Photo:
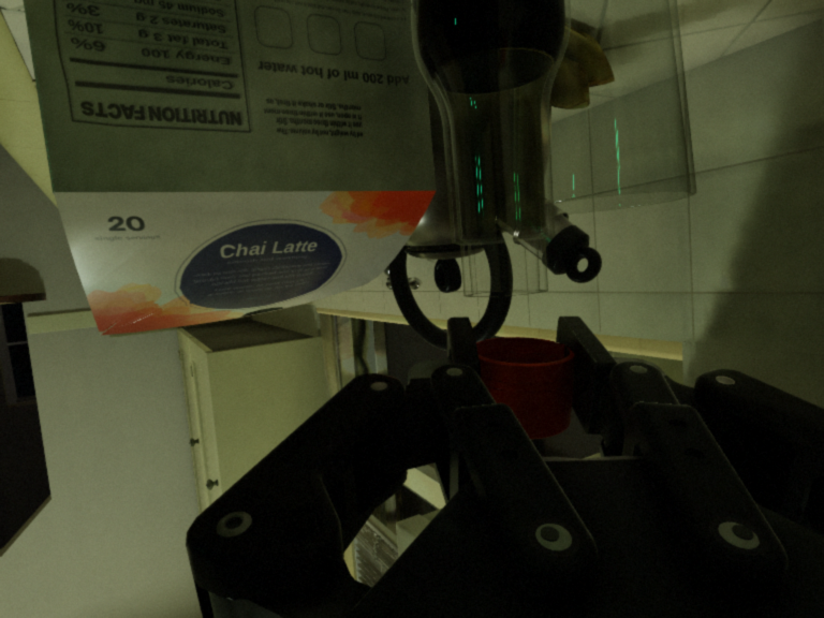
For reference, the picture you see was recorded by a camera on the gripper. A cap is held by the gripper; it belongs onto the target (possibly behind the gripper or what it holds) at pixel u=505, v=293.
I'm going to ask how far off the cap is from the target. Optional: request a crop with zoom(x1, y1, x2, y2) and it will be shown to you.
zoom(420, 260, 630, 470)
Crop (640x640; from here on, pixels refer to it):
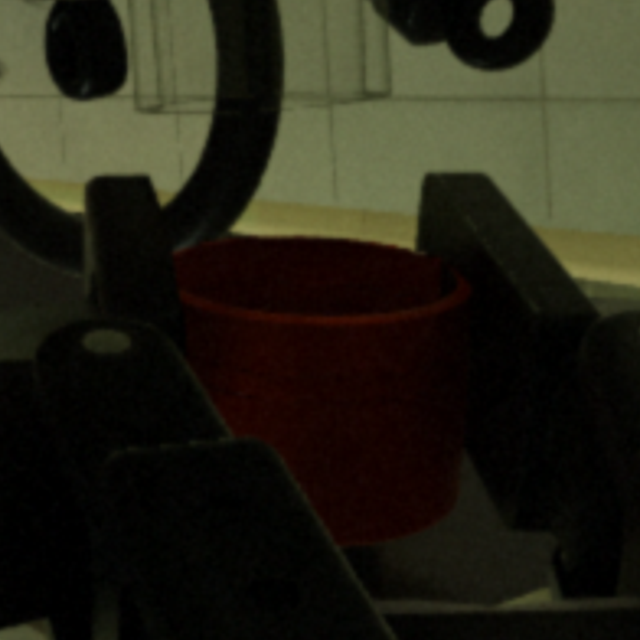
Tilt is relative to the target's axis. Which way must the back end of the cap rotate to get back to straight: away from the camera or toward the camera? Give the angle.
Toward the camera, 5°
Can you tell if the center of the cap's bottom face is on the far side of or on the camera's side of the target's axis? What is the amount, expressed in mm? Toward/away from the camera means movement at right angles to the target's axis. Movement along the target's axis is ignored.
Can't tell exactly from this view: probably between 7 mm to the camera's side and 13 mm to the far side. A closer look or another angle would help.
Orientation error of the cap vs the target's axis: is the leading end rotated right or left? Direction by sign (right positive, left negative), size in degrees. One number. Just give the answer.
+4
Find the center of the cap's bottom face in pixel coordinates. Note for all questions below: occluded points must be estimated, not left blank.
(307, 273)
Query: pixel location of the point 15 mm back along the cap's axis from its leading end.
(304, 413)
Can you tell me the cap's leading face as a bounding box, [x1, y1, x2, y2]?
[151, 234, 471, 320]
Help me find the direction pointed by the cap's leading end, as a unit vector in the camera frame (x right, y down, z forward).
[-0.02, -0.98, -0.19]
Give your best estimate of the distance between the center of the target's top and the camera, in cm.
16.1 cm
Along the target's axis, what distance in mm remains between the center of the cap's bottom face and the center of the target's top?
17 mm
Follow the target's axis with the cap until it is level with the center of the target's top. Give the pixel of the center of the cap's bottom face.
(297, 102)
